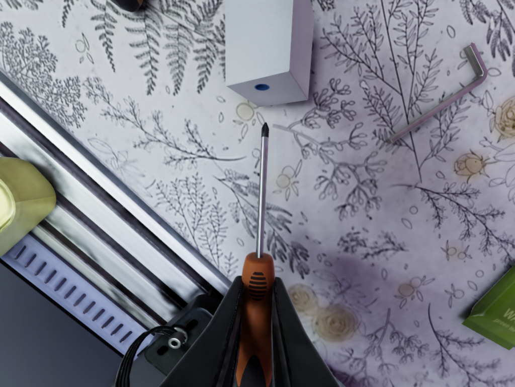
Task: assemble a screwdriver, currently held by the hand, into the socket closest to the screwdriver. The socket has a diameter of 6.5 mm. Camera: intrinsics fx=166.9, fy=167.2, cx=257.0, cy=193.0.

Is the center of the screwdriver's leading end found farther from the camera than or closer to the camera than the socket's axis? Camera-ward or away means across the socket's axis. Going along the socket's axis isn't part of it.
closer
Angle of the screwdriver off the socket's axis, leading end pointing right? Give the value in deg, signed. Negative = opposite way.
1
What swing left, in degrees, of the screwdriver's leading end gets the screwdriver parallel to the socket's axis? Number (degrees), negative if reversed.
1
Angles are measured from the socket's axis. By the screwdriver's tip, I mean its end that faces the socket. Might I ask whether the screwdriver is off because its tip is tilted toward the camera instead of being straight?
No
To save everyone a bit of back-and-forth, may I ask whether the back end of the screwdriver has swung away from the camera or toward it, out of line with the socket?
Toward
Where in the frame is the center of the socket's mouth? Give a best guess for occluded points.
(261, 87)
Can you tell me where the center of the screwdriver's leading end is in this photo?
(265, 122)
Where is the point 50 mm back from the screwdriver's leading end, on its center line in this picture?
(261, 217)
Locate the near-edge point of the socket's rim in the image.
(262, 84)
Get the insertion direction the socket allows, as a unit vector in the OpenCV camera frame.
[0.03, -0.98, -0.18]
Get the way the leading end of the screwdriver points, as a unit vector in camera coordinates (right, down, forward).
[0.05, -1.00, -0.06]
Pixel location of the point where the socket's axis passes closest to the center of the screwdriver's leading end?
(260, 124)
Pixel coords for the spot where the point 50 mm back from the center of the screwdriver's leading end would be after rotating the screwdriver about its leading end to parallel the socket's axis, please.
(262, 214)
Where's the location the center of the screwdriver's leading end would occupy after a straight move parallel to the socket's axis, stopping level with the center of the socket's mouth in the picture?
(266, 83)
